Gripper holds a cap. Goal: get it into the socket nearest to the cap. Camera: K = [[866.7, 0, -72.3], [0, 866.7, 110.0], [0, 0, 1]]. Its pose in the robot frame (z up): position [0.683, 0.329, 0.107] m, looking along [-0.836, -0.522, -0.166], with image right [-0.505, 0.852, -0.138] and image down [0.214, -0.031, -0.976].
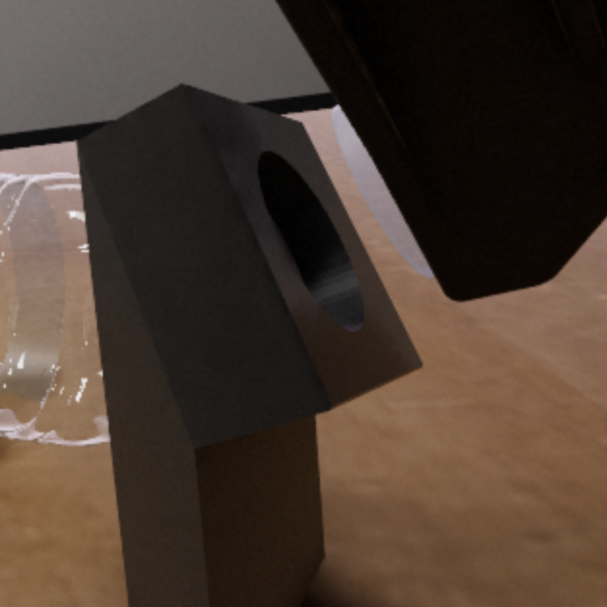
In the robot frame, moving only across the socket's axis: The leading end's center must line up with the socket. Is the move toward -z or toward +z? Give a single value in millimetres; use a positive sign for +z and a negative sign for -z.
-2.3

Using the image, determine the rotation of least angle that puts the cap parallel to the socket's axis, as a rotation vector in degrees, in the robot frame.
[0, 0, 0]

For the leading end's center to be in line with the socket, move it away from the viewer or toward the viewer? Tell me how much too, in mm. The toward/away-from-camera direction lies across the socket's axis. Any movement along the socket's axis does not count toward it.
0.4 mm away

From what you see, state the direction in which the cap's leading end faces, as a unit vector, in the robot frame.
[-0.01, -0.90, -0.45]

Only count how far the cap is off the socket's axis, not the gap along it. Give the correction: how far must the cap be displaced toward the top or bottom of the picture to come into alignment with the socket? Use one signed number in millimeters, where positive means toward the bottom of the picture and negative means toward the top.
+2.6 mm

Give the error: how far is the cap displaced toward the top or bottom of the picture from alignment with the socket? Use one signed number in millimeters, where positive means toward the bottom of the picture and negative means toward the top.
-2.6 mm
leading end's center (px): [384, 189]
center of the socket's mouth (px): [311, 237]
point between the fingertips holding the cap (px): [478, 217]
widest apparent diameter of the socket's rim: 203 px
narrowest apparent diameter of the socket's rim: 55 px
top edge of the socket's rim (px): [266, 150]
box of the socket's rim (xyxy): [258, 150, 364, 331]
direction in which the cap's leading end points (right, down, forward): [-0.70, 0.46, 0.55]
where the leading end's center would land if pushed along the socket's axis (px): [303, 222]
